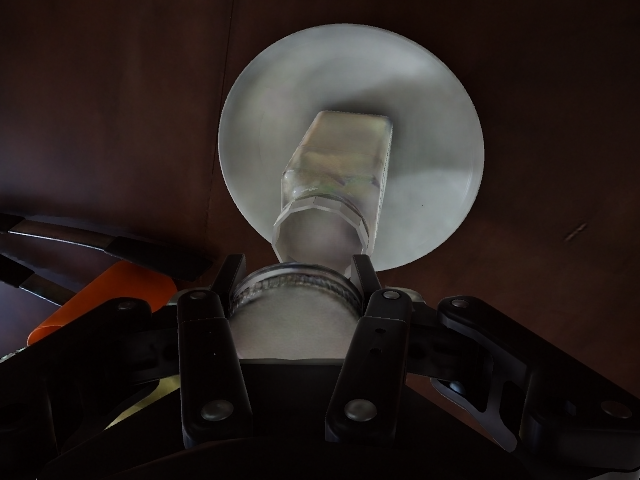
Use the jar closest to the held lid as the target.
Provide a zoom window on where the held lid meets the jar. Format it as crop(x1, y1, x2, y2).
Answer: crop(160, 140, 470, 450)
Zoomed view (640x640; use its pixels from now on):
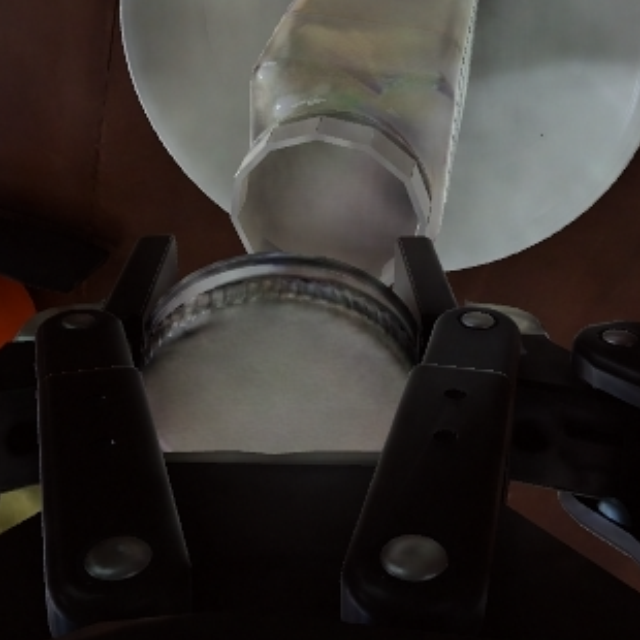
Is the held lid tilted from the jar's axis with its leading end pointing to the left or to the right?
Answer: Left
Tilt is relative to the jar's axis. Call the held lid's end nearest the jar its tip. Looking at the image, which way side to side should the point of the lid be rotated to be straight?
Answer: Right
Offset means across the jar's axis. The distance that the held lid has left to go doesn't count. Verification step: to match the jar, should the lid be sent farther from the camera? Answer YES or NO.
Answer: YES
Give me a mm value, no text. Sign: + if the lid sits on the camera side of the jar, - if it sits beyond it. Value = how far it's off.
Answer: 1.7
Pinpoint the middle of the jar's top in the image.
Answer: [326, 220]
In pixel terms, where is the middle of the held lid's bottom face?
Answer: [282, 361]
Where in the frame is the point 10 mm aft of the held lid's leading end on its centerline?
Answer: [280, 408]
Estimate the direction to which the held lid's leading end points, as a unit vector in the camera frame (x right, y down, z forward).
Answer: [0.00, -0.57, 0.82]
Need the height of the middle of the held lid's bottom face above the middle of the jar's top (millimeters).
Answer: 40.4
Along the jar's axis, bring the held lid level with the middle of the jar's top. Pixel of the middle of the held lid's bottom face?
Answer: [331, 214]
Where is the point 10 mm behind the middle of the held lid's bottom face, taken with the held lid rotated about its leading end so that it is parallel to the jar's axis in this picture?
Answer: [267, 407]
